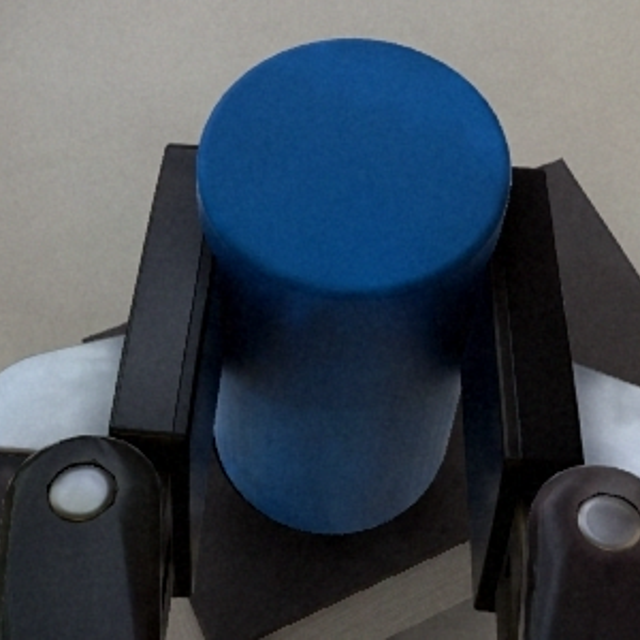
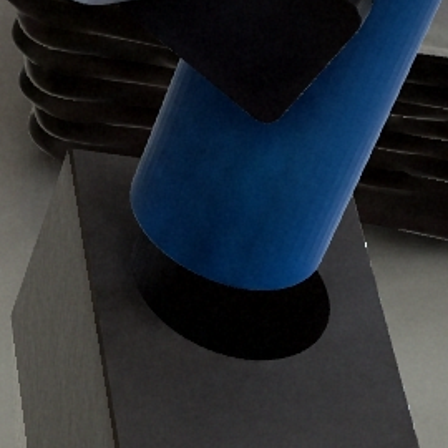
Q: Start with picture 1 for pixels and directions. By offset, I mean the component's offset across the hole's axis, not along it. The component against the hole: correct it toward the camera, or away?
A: away
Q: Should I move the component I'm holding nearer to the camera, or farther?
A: I should move it farther.
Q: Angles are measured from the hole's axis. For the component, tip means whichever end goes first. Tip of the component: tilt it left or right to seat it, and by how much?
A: Left by 4°
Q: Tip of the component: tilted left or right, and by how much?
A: Right by 4°
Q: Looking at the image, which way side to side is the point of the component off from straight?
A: Right
